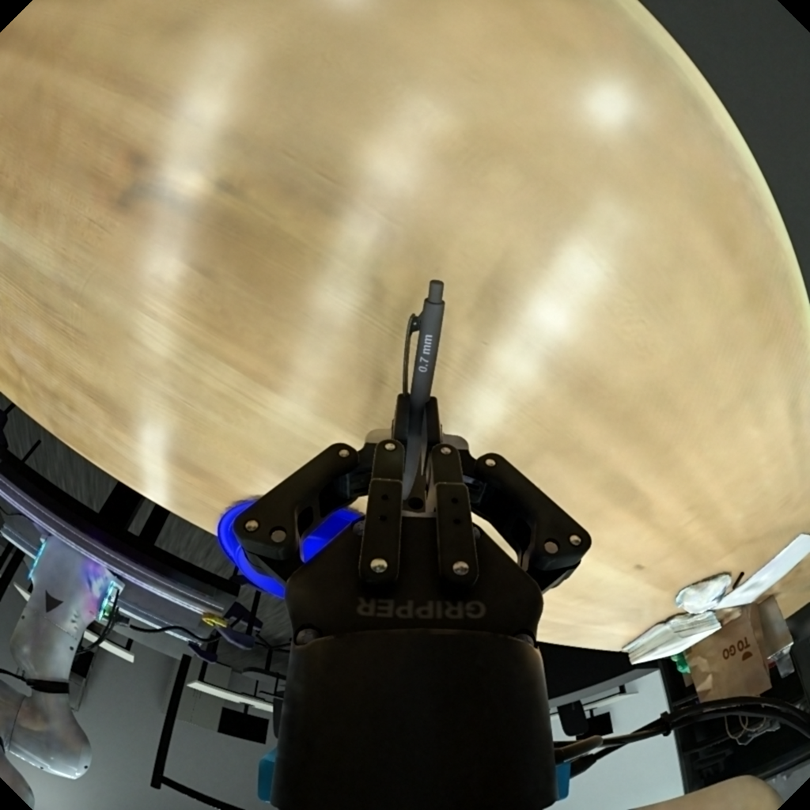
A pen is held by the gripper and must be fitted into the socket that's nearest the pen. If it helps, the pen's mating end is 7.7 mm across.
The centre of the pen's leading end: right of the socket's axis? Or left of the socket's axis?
left

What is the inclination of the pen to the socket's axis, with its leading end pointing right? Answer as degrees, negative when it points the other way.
-0.1

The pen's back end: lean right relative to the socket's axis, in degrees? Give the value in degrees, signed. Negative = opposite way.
+0.1

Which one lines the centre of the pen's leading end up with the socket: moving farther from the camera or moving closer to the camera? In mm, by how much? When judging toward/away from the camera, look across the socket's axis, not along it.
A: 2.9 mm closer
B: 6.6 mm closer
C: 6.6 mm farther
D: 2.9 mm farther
A

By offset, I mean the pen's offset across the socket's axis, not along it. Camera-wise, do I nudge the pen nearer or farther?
nearer

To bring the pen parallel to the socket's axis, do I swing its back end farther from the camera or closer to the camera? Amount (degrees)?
closer, 0.5 deg
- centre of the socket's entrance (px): (415, 503)
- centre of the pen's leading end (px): (403, 497)
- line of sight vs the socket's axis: 39.4 deg
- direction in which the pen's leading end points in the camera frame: [-0.09, 0.81, 0.58]

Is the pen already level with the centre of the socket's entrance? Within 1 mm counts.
yes
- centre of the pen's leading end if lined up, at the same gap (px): (415, 502)
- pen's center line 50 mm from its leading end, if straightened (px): (412, 438)
